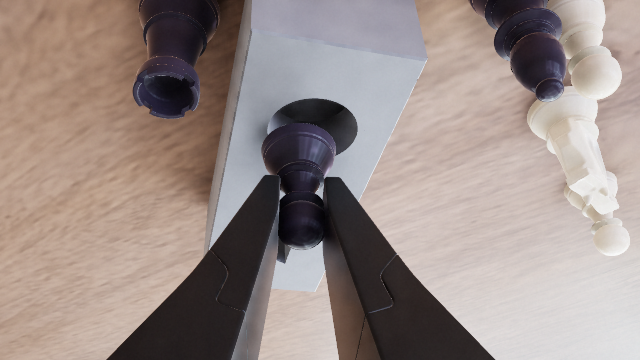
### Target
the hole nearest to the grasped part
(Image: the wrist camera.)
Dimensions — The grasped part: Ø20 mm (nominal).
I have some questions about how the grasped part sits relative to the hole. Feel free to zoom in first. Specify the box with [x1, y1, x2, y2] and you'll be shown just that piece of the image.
[140, 70, 390, 320]
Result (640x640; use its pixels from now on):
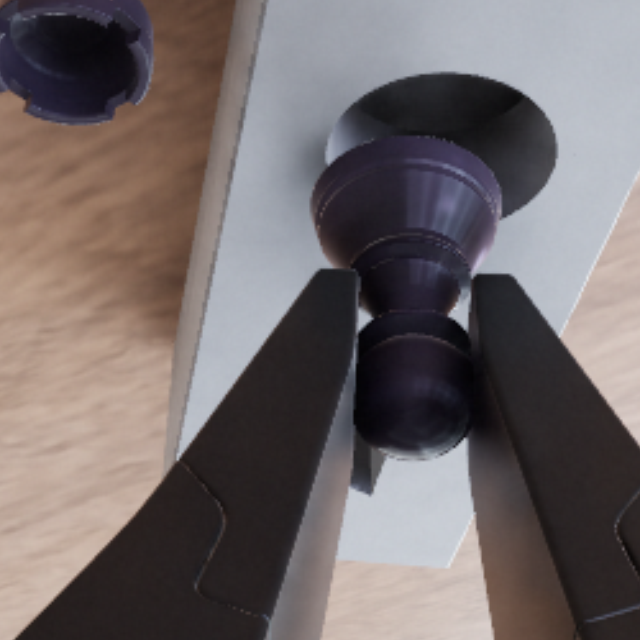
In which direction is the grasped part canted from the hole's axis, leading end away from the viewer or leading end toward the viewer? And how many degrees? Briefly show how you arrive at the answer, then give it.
If it were straight, the grasped part would be seen about 48° from end-on
It's seen about 44° from end-on
Its back end leans 48 - 44 = 4° toward the viewer, so its leading end points away from the viewer
Final answer: 4° away
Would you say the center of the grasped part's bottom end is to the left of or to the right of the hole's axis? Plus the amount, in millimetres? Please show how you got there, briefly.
Leading end at (406, 205), hole at (442, 156)
Gap along the axis ≈ 3.7 mm
Pushed straight in, it lands at (405, 179)
Its miss has a component of 37.8 px to the left
Scale that way ≈ 9.49 px/mm
Offset = 37.8 / 9.49 = 4.0 mm
Final answer: 4.0 mm left
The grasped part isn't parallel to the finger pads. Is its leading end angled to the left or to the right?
Left
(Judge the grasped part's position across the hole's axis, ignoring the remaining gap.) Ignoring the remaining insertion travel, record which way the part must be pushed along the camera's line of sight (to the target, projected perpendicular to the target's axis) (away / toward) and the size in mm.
Toward, 3.3 mm
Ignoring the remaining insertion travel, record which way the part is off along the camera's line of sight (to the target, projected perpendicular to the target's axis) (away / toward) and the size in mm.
Away, 3.3 mm
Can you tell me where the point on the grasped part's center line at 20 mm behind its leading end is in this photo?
(411, 351)
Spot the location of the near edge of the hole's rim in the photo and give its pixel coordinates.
(440, 72)
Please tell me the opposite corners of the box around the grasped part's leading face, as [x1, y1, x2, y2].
[310, 133, 501, 271]
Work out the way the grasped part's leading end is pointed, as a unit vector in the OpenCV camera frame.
[-0.05, -0.73, 0.68]
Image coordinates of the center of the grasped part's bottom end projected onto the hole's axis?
(443, 182)
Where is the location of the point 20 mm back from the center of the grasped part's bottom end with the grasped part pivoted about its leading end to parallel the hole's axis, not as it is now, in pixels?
(410, 359)
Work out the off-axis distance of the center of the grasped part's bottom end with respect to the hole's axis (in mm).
5.2
